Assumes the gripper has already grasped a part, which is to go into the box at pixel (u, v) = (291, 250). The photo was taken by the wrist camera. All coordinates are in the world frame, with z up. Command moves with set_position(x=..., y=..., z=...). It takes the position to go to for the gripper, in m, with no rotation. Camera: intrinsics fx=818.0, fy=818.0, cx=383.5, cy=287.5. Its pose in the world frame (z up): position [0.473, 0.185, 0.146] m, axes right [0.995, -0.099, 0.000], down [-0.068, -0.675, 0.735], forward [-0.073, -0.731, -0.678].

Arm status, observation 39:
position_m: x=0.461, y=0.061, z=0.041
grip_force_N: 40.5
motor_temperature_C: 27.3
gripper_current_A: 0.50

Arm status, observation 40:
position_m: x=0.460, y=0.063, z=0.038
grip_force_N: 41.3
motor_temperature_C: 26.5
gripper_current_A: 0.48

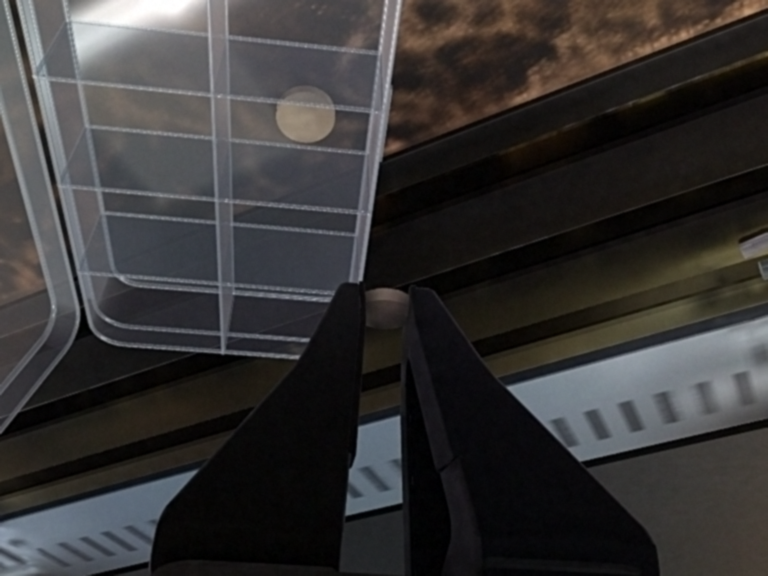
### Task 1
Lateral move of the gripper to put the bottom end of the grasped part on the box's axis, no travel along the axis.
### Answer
set_position(x=0.440, y=0.063, z=0.038)
